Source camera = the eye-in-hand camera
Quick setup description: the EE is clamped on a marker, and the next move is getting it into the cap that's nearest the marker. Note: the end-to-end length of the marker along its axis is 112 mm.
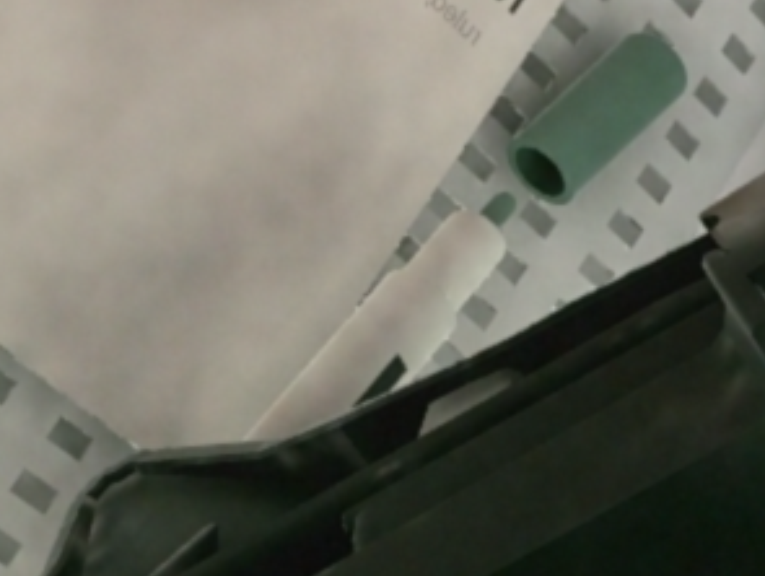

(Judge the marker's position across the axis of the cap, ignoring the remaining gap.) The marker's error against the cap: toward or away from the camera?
Toward
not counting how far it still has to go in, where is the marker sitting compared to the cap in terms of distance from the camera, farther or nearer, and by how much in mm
nearer, 17.4 mm
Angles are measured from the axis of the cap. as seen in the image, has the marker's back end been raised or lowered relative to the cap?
it's been lowered.
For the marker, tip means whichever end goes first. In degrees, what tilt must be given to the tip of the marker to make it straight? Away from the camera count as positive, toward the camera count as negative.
-6°
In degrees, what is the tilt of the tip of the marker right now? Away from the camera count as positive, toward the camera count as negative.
+6°
